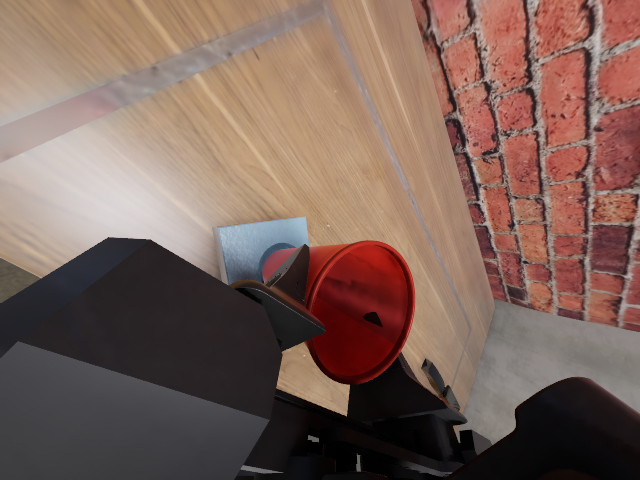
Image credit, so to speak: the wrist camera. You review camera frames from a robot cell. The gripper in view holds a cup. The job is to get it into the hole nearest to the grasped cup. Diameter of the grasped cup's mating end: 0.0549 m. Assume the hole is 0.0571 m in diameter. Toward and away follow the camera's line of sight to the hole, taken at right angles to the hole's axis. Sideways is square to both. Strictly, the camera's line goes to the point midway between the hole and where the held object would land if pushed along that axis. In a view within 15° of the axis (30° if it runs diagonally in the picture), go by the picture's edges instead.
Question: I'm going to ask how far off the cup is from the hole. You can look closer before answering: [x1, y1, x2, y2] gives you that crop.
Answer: [180, 120, 450, 390]
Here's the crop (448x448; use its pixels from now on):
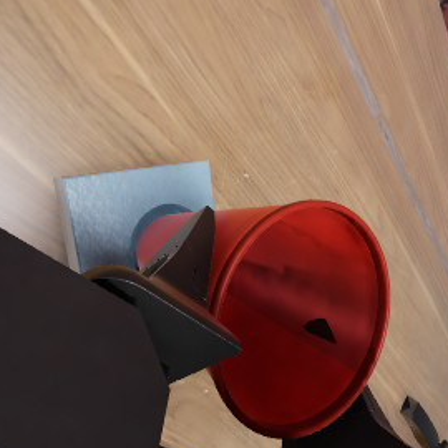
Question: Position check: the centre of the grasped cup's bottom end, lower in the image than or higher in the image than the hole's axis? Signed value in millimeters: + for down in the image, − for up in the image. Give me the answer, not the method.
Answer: +3.6
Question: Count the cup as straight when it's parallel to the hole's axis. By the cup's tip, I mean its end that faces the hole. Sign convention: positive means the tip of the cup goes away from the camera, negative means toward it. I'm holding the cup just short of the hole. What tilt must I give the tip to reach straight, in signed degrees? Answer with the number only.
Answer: -7
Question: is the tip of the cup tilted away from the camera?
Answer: yes
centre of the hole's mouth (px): (169, 243)
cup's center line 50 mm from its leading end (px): (204, 264)
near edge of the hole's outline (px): (134, 228)
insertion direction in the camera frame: [-0.59, -0.06, 0.81]
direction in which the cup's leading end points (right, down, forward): [-0.49, -0.01, 0.87]
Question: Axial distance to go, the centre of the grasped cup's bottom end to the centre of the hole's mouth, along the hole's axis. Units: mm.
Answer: Hard to tell from this far: about 0 to 13 mm. A closer look would help.
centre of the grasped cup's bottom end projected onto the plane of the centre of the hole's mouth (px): (167, 248)
